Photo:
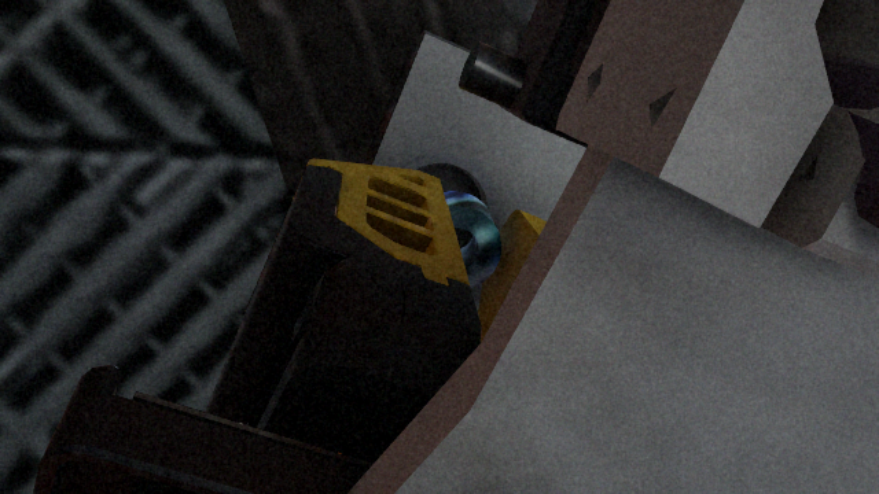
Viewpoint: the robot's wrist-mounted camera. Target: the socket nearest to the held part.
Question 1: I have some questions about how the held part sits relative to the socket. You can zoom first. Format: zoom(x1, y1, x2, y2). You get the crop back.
zoom(320, 110, 540, 330)
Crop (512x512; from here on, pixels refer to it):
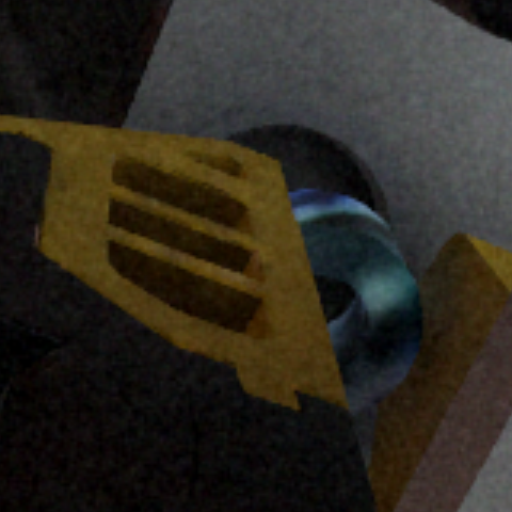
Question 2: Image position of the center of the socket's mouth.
x=279, y=239
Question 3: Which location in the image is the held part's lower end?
x=308, y=281
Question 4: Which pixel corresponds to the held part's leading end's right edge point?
x=405, y=281
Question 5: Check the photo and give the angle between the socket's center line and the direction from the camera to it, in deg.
10
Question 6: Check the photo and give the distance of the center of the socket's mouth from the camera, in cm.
20.2 cm
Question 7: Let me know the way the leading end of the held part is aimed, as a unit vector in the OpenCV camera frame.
[-0.06, -0.31, 0.95]
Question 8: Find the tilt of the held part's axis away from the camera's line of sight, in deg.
17
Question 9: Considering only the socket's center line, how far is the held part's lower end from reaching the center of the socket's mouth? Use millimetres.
Can't tell exactly when looking along the axis: roughly 10 to 31 mm. A side view would settle it.
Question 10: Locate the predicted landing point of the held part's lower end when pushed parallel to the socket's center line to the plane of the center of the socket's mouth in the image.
x=281, y=260
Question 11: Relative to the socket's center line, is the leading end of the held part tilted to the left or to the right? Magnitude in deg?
5° right
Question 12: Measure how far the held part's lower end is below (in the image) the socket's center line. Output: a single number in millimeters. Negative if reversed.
2.2
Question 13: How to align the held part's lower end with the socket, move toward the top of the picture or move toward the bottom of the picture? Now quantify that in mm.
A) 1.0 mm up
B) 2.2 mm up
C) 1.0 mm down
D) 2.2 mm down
B
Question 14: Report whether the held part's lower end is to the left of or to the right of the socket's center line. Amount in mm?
0.2 mm right
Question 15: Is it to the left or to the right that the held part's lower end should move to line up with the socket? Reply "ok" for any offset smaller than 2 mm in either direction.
ok
